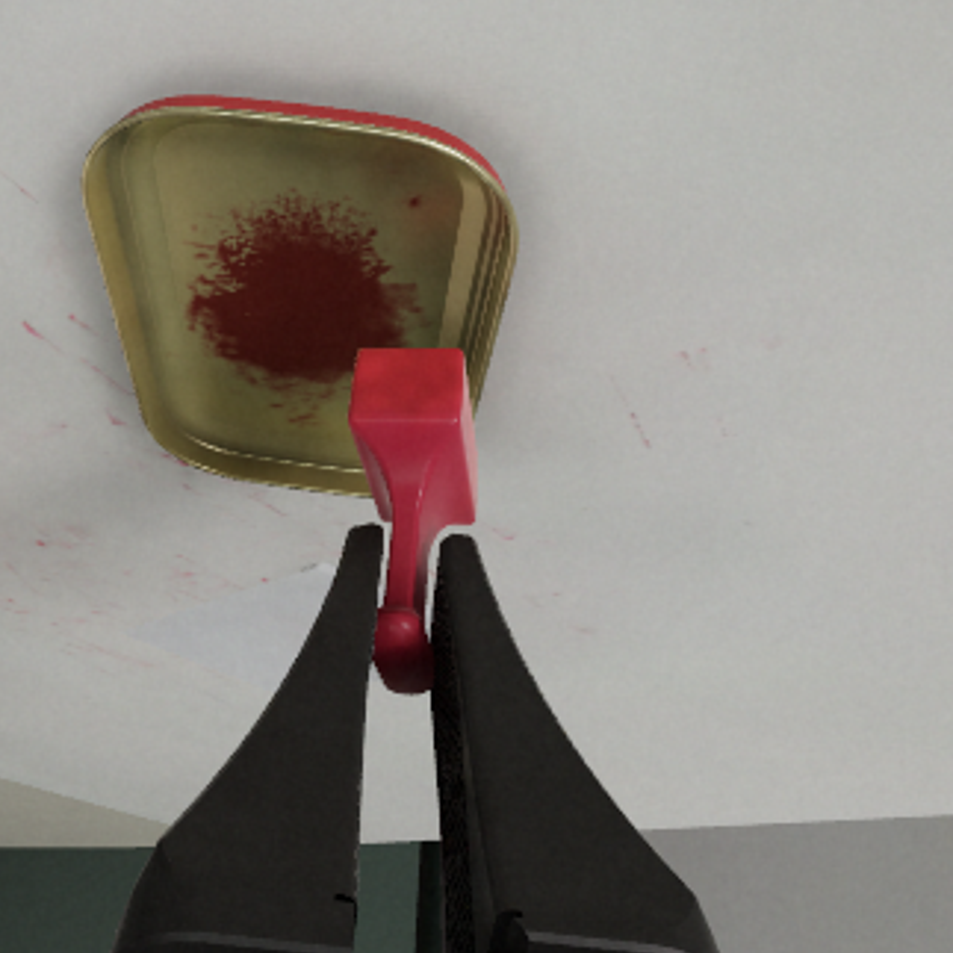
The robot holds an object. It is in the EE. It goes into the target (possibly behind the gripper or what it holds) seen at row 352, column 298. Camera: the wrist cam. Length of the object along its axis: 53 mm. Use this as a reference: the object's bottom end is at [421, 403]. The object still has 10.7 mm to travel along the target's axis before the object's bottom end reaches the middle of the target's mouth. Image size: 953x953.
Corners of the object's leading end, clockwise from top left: [356, 346], [463, 346], [477, 454], [386, 452]
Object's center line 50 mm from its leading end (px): [401, 663]
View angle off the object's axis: 58 degrees
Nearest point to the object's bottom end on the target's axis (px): [289, 393]
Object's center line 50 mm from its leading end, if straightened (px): [400, 662]
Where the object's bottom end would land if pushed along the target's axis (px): [424, 362]
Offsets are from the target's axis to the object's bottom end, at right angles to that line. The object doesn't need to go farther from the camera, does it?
Yes, it does.
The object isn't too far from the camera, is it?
No, it isn't.
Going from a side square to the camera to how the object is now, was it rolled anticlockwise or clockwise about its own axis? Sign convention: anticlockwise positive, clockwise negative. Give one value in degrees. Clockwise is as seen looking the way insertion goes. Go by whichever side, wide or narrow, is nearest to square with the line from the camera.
9
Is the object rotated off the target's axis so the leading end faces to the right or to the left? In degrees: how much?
0 degrees
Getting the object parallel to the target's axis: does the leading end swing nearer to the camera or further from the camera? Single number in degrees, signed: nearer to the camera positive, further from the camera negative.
0
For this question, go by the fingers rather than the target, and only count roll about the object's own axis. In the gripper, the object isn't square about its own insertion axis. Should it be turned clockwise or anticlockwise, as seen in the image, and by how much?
clockwise, 12°
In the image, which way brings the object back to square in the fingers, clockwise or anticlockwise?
clockwise
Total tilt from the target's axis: 0 degrees
